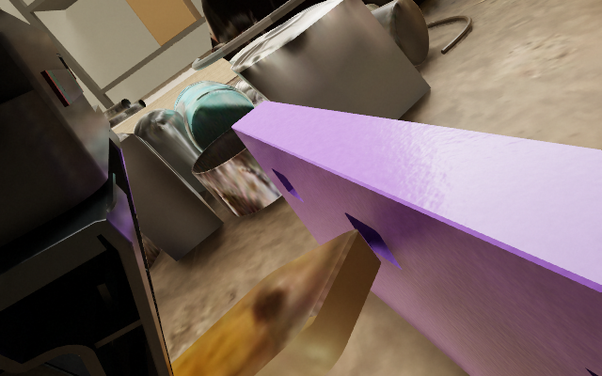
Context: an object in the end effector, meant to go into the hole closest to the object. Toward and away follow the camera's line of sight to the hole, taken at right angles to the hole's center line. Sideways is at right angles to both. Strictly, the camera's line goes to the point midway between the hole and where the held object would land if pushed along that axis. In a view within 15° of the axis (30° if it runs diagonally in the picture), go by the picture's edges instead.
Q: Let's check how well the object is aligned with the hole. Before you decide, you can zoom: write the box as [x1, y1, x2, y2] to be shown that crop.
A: [120, 106, 390, 376]
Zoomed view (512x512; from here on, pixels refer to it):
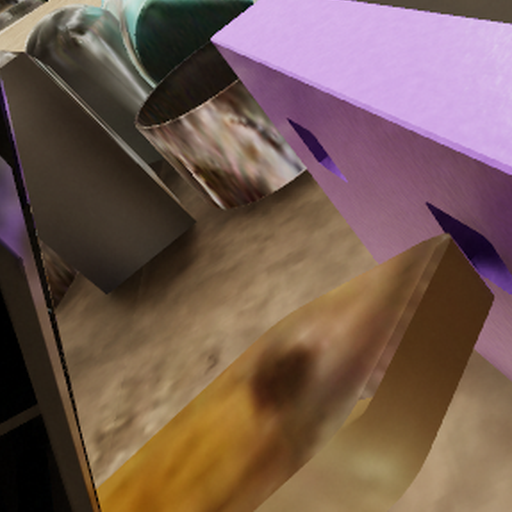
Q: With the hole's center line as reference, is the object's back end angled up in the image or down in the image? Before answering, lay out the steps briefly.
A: Leading end at (470, 261)
30 mm back along its center line: (318, 409)
If it were straight, that would be at (313, 403)
The difference has a component of 7.3 px down in the image
At about 7.37 px/mm, that's 7.3 / 7.37 = 1.0 mm
Its back end leans asin(1.0 / 30) = 2° that way, so its leading end points up in the image
Final answer: down
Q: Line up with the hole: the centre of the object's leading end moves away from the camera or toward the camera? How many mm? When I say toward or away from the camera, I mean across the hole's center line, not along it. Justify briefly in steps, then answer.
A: Leading end at (470, 261), hole at (476, 252)
Gap along the axis ≈ 2.6 mm
Pushed straight in, it lands at (483, 250)
Its miss has a component of 7.2 px toward the camera
Scale that way ≈ 1.44 px/mm
Offset = 7.2 / 1.44 = 5.0 mm
Final answer: away, 5.0 mm
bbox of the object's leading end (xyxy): [440, 226, 500, 296]
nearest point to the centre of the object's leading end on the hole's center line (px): (463, 263)
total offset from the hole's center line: 5.0 mm
